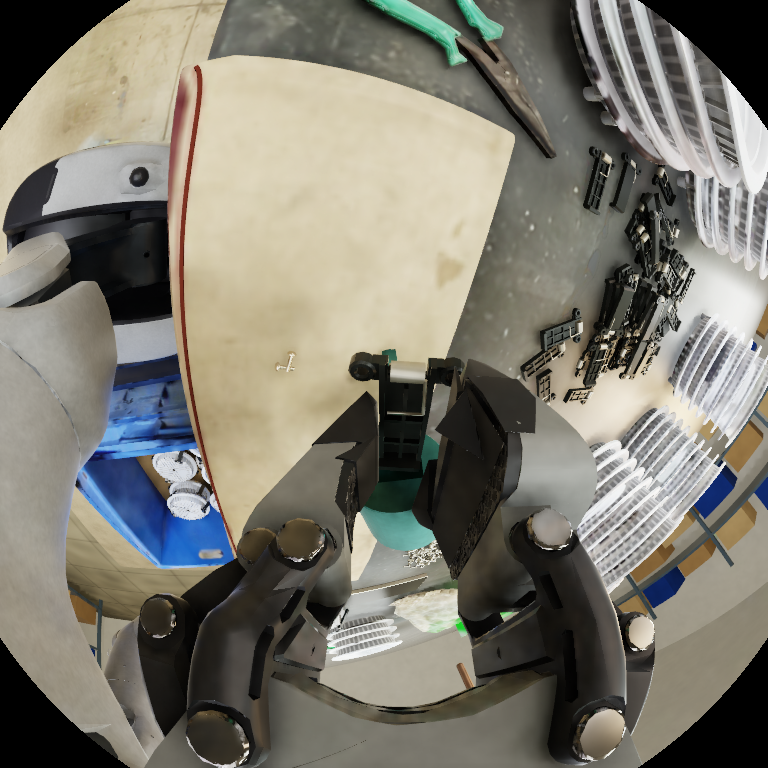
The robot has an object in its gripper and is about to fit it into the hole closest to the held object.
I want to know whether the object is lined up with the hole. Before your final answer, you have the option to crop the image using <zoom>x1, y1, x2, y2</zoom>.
<zoom>310, 320, 520, 530</zoom>
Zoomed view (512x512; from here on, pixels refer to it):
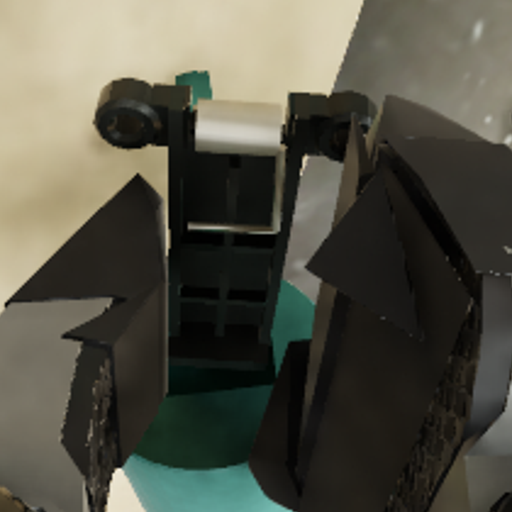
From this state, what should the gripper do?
Swing the object's rear end 9.2° left and 6.3° away from the camera, pivoting on its leading end. Twist it 5.9° counterclockwise, as seen from its rear end. Then guide it straight in.
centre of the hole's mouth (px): (208, 358)
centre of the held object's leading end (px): (218, 348)
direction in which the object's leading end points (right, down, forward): [-0.01, 0.70, 0.71]
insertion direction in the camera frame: [0.17, 0.75, 0.64]
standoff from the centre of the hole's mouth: 3.7 mm
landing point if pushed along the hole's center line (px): (221, 361)
